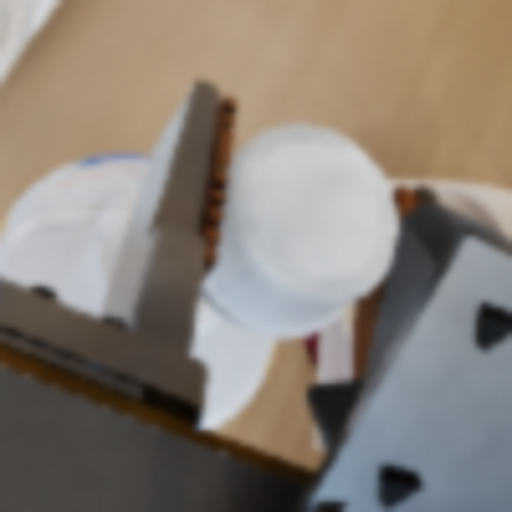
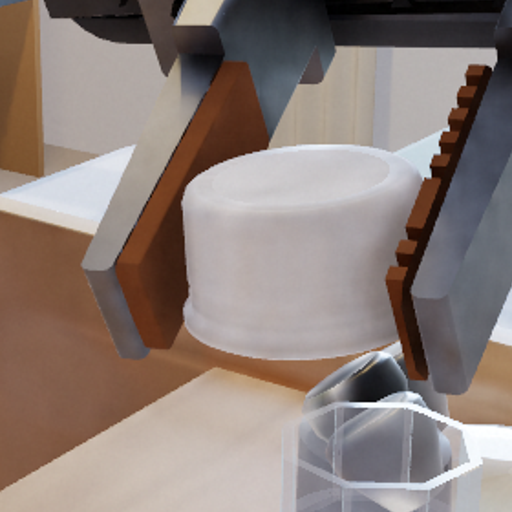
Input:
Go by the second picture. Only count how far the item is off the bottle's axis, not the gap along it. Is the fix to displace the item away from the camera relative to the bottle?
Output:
No
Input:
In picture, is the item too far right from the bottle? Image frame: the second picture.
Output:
No
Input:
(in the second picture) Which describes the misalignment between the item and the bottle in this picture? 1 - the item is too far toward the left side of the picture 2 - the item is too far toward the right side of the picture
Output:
1
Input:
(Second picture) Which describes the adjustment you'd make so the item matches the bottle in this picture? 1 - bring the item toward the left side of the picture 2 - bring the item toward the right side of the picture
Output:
2
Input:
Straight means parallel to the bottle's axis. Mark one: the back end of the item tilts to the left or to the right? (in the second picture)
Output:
left
